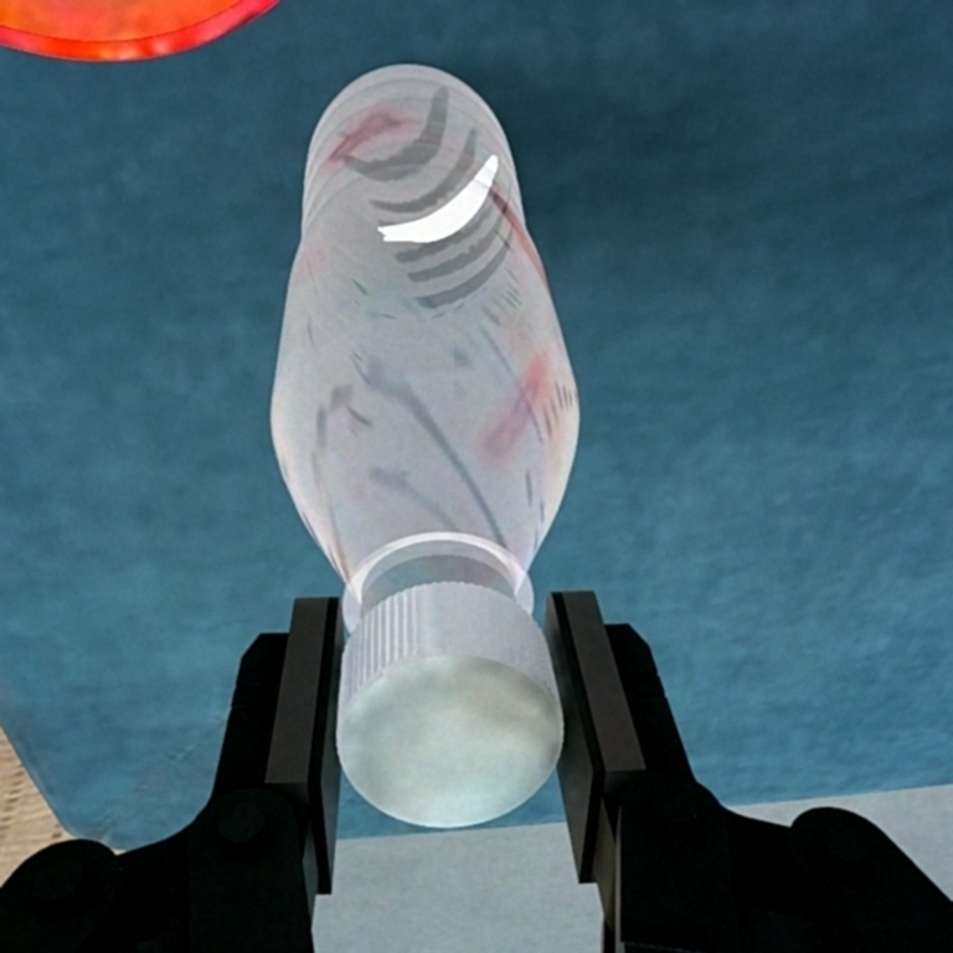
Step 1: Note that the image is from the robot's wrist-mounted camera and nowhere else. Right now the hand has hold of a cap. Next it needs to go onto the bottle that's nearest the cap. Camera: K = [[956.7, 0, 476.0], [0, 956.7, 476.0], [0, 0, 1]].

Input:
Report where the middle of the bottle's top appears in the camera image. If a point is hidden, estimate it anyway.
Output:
x=438, y=610

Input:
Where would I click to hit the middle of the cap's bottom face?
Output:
x=446, y=669

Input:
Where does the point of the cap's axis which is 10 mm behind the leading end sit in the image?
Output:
x=449, y=710

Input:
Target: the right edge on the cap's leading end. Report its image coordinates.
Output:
x=549, y=661

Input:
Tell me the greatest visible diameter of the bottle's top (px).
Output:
192

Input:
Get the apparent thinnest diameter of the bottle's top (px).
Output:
130

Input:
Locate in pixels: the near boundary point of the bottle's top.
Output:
x=434, y=540

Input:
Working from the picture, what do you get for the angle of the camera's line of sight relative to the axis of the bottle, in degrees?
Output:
48

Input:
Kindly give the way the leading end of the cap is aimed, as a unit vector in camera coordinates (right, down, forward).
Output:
[-0.07, -0.43, 0.90]

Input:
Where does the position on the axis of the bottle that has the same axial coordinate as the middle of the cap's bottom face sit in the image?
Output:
x=442, y=670

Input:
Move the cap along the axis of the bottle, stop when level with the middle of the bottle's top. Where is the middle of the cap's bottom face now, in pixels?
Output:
x=441, y=609

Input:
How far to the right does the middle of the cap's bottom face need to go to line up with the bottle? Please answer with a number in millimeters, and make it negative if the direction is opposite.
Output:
-1

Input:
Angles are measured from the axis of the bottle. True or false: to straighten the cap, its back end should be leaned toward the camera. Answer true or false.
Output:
false

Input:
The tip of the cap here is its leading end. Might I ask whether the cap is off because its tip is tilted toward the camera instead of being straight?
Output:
No
